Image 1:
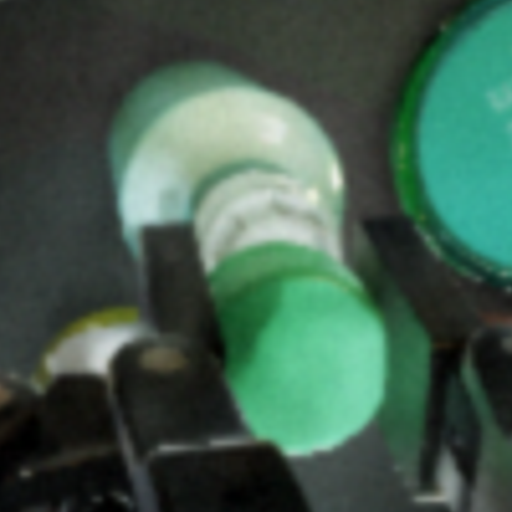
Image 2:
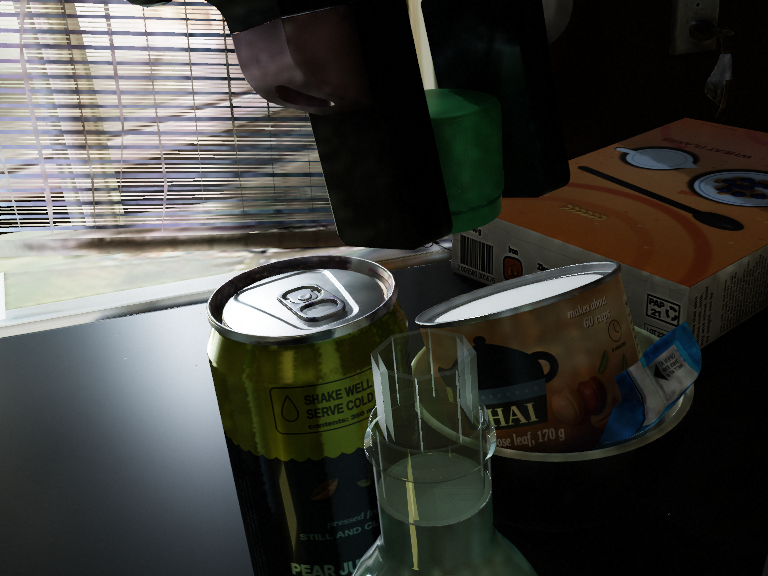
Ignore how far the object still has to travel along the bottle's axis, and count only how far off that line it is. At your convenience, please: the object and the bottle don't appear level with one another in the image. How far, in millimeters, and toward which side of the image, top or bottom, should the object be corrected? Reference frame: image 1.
Toward the top, 1 mm
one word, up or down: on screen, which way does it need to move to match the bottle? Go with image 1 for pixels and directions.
up
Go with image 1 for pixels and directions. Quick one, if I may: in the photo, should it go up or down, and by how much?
Up, 1 mm
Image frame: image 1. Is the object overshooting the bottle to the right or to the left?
left
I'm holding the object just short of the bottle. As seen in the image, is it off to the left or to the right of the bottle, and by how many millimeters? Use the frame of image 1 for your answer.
To the left, 6 mm
